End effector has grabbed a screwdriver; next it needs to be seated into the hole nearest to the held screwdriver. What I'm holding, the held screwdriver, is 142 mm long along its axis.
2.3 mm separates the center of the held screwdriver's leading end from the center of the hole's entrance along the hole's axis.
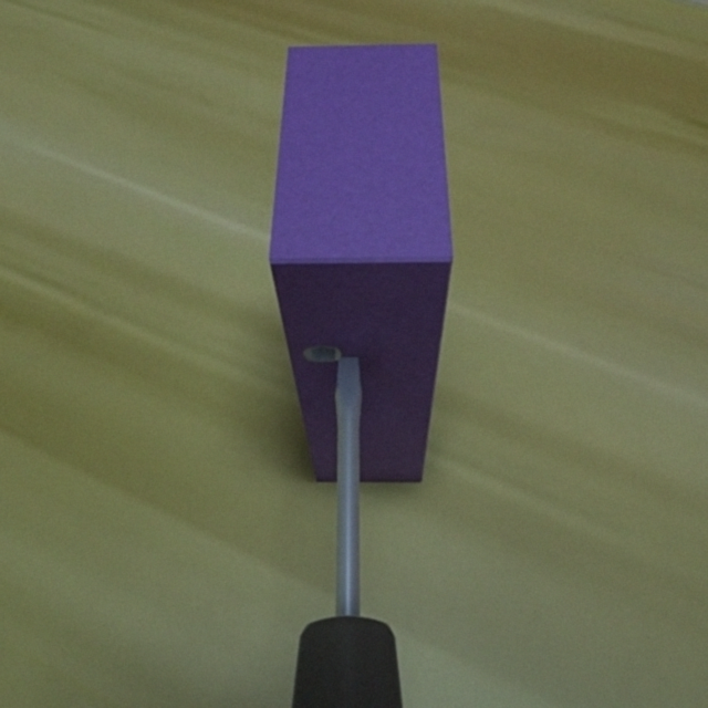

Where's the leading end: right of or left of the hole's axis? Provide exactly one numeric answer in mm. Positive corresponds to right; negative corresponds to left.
5
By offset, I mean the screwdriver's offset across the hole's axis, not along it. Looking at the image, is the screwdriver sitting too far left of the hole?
No
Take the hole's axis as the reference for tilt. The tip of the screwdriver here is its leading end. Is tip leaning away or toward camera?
away
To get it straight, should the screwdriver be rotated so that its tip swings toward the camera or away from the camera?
Toward the camera
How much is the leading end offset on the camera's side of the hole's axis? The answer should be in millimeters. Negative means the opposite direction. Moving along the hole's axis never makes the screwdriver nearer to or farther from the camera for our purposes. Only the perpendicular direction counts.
3
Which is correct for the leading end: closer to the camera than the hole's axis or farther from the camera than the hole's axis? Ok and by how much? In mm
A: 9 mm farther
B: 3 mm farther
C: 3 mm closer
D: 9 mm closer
C
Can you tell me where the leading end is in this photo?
[348, 358]
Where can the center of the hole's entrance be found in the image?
[322, 354]
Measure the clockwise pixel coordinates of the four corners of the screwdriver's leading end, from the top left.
[338, 357], [358, 356], [359, 359], [338, 360]
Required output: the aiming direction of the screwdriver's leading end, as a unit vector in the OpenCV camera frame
[0.00, -0.80, 0.60]
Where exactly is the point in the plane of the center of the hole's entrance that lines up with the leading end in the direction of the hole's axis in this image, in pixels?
[348, 347]
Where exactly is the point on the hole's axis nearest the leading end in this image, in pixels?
[321, 365]
